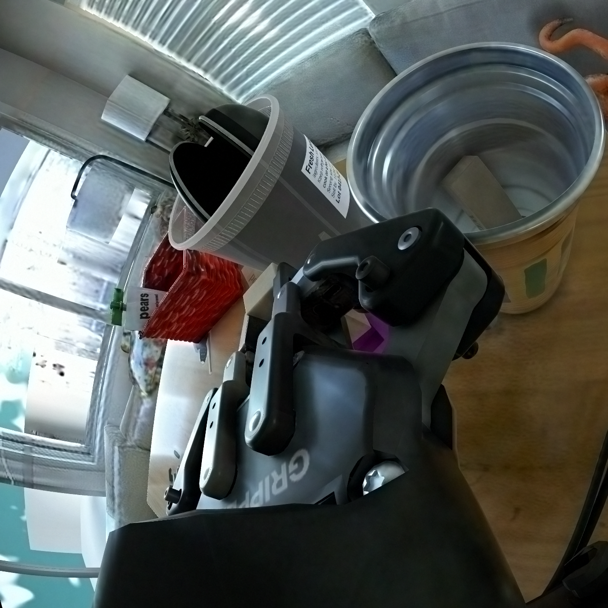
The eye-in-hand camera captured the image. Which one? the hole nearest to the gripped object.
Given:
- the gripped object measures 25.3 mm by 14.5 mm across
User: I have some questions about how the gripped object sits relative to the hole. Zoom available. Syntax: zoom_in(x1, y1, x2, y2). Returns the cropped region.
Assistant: zoom_in(200, 190, 420, 410)
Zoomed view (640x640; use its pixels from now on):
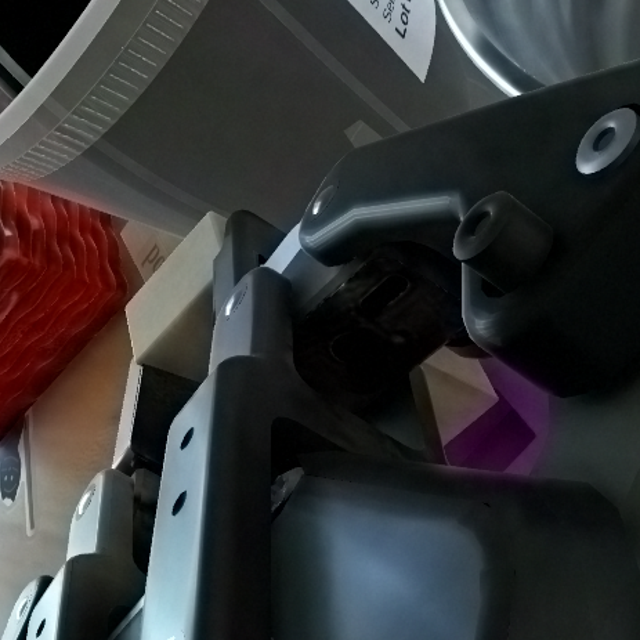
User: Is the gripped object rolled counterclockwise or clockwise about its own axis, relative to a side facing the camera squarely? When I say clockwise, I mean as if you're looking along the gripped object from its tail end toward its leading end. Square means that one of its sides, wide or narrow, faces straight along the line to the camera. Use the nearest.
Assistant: clockwise
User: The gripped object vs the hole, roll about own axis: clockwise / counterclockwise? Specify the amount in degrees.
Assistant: clockwise, 9.7°
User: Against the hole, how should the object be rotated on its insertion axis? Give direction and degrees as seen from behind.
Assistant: Anticlockwise 9.7°
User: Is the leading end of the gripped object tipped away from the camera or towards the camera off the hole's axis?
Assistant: towards
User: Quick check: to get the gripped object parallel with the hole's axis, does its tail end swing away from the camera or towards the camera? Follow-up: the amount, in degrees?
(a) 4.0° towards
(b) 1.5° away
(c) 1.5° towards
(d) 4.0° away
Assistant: a
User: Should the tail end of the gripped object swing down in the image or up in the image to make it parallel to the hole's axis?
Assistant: down
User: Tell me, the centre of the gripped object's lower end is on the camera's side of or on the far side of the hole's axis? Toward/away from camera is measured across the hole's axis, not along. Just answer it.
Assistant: far side
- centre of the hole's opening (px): (474, 454)
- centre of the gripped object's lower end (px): (445, 410)
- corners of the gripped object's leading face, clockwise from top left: (395, 420), (474, 351), (500, 400), (416, 469)
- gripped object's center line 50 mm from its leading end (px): (282, 337)
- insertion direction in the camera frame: [0.67, 0.29, 0.68]
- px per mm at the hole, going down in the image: 4.5
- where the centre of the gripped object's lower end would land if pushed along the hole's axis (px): (462, 417)
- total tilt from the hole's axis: 4.3°
